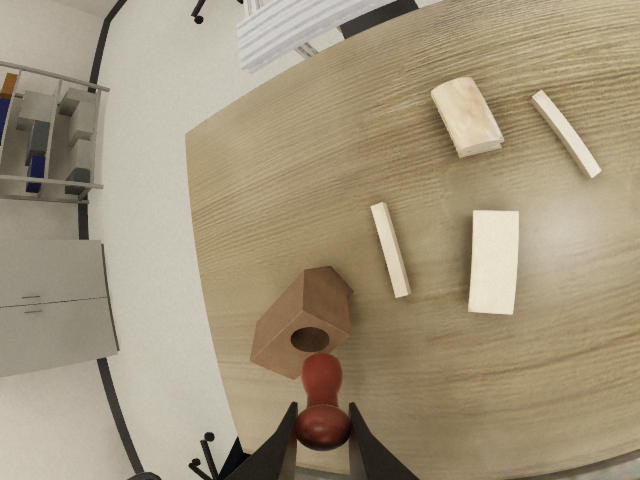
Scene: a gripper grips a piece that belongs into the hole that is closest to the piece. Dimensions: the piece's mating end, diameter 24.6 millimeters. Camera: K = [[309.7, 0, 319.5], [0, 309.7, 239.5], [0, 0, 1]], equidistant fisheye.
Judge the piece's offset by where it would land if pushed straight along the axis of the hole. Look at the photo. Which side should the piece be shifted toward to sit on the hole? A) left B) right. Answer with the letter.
A
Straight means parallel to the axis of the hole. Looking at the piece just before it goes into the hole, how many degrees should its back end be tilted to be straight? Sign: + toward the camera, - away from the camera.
-14°
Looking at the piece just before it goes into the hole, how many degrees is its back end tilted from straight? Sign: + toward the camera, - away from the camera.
+14°
